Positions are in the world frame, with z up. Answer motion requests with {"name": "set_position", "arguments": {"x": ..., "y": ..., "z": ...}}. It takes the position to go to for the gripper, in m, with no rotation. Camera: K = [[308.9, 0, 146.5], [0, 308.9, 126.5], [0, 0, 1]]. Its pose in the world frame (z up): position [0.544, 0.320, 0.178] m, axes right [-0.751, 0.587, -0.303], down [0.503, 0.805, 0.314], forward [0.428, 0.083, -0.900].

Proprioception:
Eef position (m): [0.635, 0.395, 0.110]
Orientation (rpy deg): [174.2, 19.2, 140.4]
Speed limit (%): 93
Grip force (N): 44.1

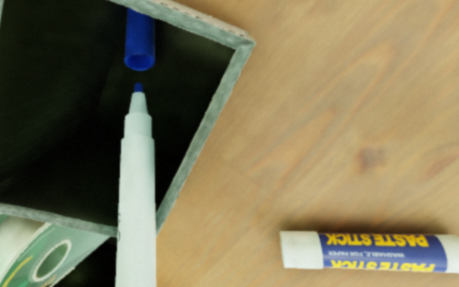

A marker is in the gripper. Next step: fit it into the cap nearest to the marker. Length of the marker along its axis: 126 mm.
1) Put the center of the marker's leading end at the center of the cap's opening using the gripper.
{"name": "set_position", "arguments": {"x": 0.631, "y": 0.386, "z": 0.102}}
